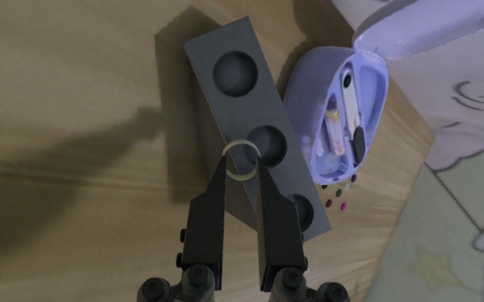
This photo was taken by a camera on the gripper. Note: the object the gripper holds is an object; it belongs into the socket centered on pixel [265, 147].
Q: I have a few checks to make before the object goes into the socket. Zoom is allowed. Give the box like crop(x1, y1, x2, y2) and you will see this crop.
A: crop(130, 80, 320, 270)
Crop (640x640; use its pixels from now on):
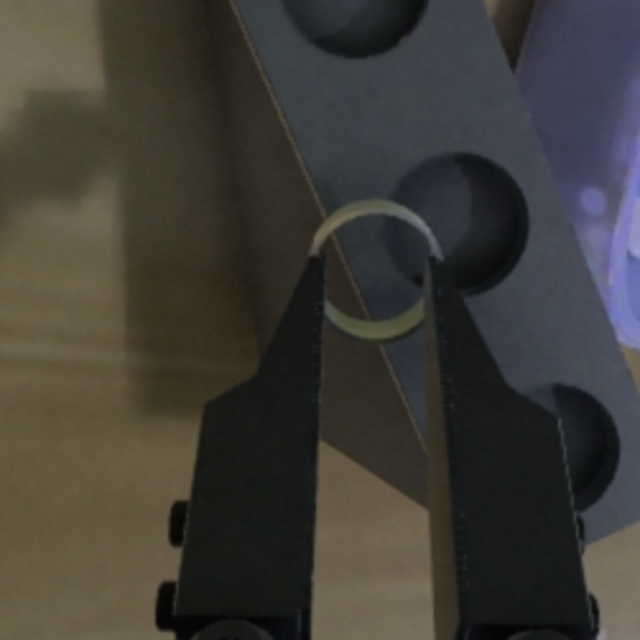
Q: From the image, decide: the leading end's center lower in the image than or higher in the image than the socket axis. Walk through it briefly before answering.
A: Leading end at (373, 263), socket at (456, 225)
Gap along the axis ≈ 9.2 mm
Pushed straight in, it lands at (367, 255)
Its miss has a component of 28.2 px toward the bottom of the picture
Scale that way ≈ 6.19 px/mm
Offset = 28.2 / 6.19 = 4.6 mm
So: lower
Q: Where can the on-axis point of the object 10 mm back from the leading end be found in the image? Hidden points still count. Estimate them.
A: (376, 275)
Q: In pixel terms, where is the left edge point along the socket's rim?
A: (382, 226)
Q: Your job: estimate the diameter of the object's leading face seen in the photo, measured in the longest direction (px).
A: 130
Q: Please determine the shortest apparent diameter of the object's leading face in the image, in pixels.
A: 126
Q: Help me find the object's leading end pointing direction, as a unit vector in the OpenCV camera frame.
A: [-0.04, -0.14, 0.99]
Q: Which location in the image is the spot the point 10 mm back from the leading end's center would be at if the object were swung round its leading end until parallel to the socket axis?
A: (381, 274)
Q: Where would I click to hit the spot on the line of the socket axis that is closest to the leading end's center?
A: (468, 232)
